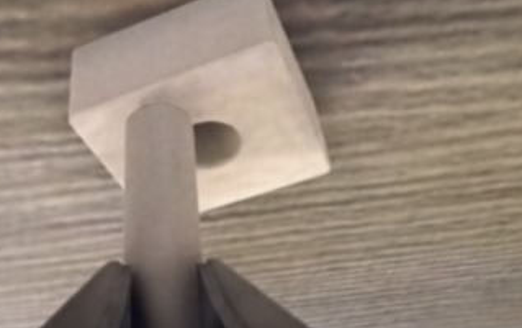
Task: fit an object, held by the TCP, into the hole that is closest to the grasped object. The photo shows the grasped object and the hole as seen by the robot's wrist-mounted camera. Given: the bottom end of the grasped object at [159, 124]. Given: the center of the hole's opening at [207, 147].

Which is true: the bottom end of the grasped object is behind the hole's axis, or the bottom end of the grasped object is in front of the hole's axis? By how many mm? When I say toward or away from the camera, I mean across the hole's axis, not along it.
9.1 mm in front
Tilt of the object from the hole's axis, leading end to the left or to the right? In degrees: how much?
1.9° right
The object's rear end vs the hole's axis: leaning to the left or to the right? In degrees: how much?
1.9° left
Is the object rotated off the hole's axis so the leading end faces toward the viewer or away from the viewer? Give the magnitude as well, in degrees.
0.5° toward
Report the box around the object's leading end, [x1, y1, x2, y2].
[125, 100, 192, 146]
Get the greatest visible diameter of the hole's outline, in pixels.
68
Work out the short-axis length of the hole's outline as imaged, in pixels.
45
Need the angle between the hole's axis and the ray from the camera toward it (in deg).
48.5
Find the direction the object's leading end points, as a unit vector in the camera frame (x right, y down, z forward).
[-0.05, -0.73, 0.68]
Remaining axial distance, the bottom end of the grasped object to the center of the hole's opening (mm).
3.2 mm
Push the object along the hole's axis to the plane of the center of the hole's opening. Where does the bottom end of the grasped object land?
[158, 106]
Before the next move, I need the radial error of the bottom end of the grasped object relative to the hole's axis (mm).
11.1
